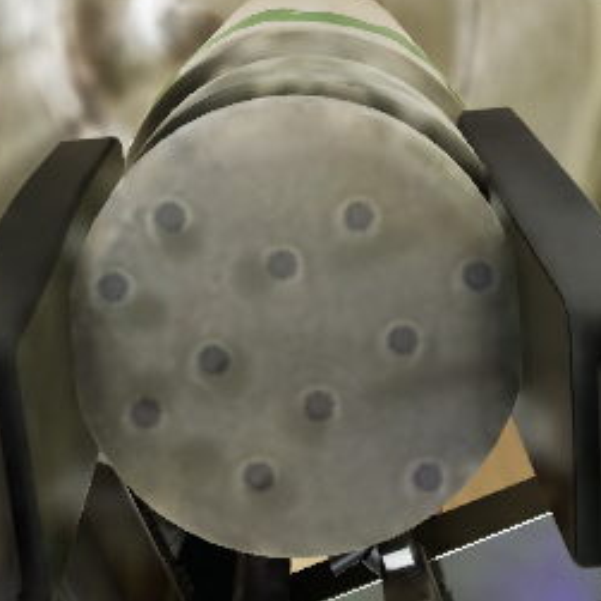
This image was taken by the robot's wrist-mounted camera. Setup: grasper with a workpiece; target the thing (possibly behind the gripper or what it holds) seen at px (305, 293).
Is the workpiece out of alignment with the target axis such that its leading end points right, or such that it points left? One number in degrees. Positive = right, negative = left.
-3.2
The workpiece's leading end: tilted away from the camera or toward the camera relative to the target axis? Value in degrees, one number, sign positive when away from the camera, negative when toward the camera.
0.4
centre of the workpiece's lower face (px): (295, 307)
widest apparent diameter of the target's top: 440 px
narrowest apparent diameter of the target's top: 422 px
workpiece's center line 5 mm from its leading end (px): (297, 337)
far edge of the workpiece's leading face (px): (287, 519)
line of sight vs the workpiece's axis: 27.3 deg
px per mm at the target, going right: 10.7
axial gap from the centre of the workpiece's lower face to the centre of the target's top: 2.7 mm
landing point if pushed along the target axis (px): (296, 292)
